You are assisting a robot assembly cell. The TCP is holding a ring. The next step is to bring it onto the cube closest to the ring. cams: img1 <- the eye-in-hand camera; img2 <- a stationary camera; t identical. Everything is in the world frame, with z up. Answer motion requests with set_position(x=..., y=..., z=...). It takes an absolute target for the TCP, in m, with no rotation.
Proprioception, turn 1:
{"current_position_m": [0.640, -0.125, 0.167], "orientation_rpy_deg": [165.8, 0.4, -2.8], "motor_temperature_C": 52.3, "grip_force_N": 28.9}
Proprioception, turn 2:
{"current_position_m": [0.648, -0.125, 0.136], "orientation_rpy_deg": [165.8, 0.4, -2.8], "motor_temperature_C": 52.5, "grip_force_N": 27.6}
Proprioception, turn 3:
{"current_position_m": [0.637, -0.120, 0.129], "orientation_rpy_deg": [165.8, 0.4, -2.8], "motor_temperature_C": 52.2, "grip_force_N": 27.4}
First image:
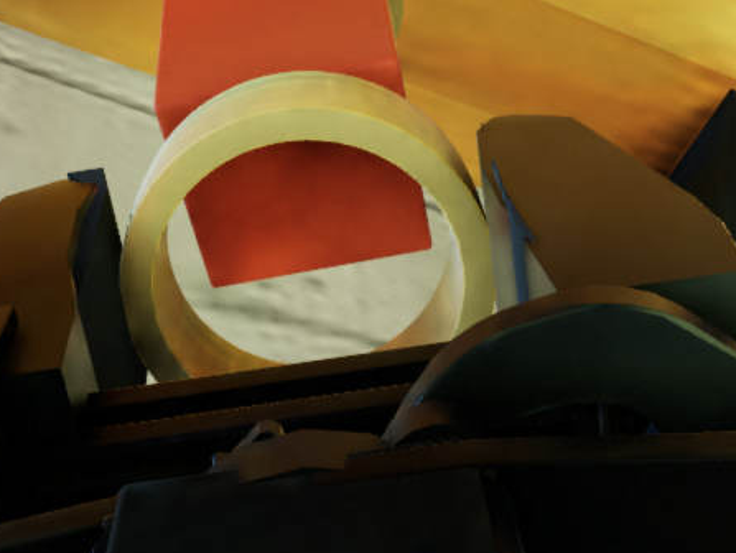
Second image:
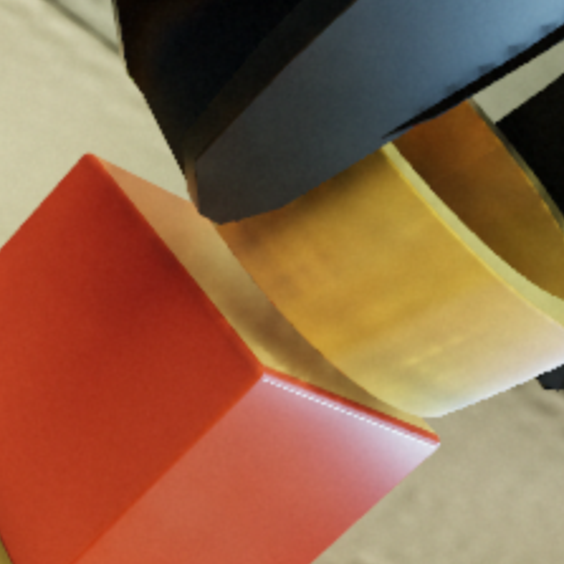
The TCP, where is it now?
[0.637, -0.120, 0.129]
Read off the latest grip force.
27.4 N
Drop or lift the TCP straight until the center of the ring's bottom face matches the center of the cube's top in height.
set_position(x=0.637, y=-0.120, z=0.121)
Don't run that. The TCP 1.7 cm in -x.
set_position(x=0.620, y=-0.120, z=0.129)
